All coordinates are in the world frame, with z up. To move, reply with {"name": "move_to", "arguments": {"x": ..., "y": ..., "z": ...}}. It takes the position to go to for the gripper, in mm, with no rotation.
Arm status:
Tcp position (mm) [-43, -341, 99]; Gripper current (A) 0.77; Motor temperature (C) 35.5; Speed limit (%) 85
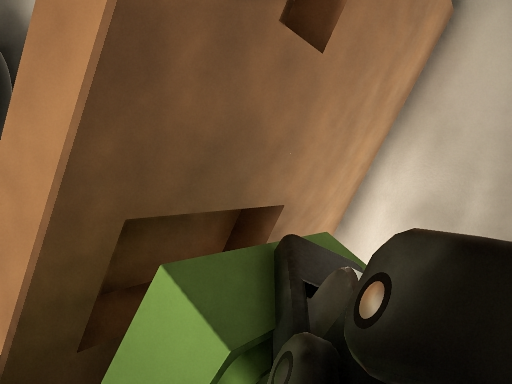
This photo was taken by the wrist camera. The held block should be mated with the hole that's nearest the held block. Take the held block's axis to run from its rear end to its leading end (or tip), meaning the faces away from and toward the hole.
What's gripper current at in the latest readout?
0.77 A

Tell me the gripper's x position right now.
-43
